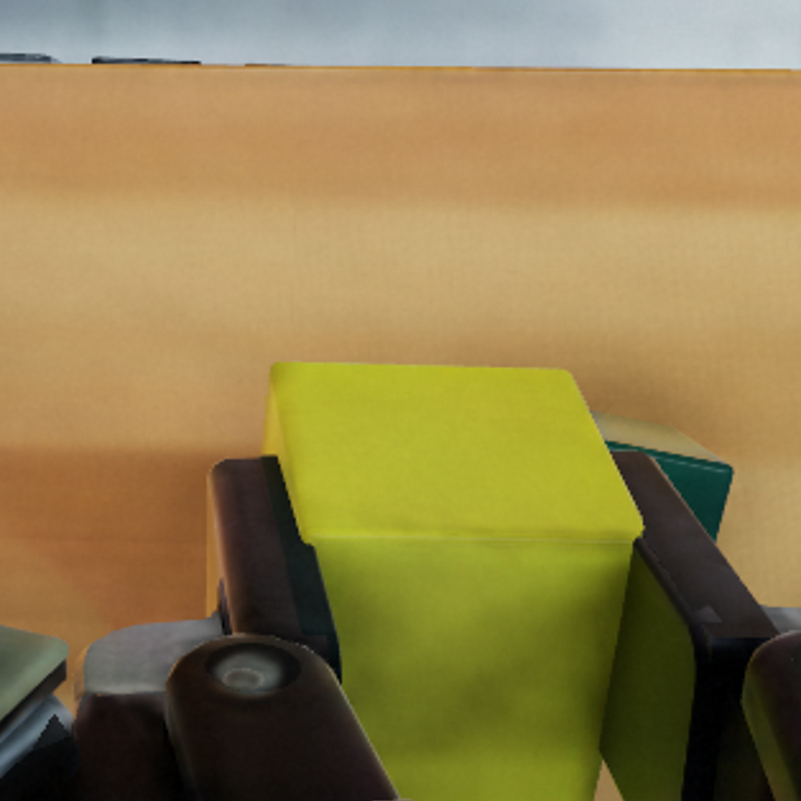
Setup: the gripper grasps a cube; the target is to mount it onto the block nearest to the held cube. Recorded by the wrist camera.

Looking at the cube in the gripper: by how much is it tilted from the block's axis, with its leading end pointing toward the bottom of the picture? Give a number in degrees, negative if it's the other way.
-22.8

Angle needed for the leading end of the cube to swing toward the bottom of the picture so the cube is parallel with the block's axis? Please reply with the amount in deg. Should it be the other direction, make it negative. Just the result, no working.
22.8

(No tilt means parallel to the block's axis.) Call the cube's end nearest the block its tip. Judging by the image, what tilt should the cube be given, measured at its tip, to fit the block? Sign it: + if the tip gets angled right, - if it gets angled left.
5.8°

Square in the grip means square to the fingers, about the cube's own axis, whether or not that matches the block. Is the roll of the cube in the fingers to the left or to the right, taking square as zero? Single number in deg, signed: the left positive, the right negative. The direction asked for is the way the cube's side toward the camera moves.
-2.9

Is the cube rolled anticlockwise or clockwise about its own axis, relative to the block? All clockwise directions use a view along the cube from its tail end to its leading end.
Anticlockwise

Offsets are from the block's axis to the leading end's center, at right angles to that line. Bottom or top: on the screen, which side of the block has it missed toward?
top

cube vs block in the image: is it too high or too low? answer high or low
high

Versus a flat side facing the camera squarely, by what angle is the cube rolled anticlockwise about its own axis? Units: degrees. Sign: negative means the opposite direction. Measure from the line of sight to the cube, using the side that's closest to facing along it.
-20.1
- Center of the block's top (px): (559, 577)
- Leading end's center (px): (400, 499)
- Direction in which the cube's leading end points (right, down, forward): [-0.01, -0.51, 0.86]
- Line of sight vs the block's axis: 15.6°
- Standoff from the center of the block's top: 8.9 mm
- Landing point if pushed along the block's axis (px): (394, 483)
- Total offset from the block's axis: 19.5 mm
